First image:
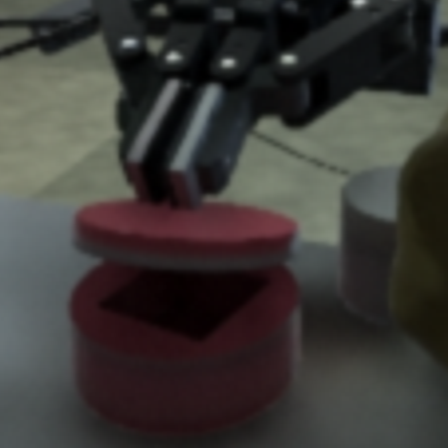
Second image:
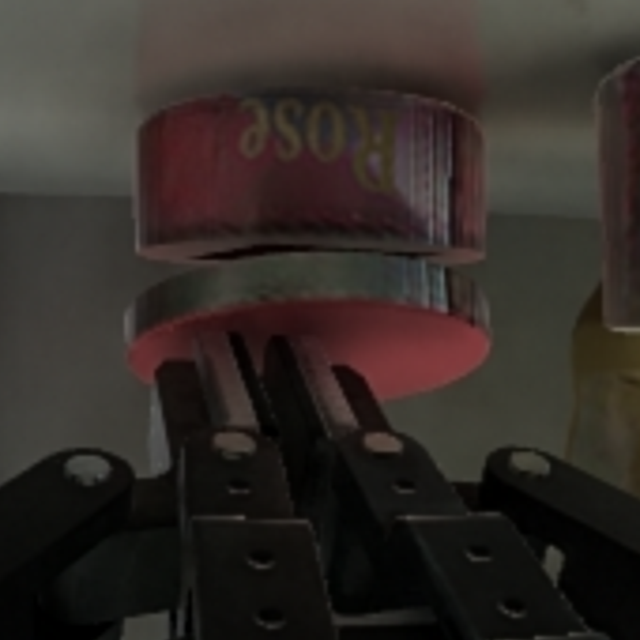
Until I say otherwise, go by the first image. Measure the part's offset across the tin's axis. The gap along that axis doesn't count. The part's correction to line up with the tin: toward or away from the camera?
Toward

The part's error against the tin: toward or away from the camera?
Away

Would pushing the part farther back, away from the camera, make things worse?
Yes

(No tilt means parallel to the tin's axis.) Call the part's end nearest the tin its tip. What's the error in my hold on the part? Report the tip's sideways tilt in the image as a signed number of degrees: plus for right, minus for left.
-5.8°

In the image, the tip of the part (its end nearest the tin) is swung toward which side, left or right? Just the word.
left

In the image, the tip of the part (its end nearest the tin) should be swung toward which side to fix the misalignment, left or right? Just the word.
right

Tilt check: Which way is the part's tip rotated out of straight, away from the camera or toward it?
The tip is rotated 16.5° toward the camera.

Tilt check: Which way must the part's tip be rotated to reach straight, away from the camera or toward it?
The tip must be rotated 16.5° away from the camera.
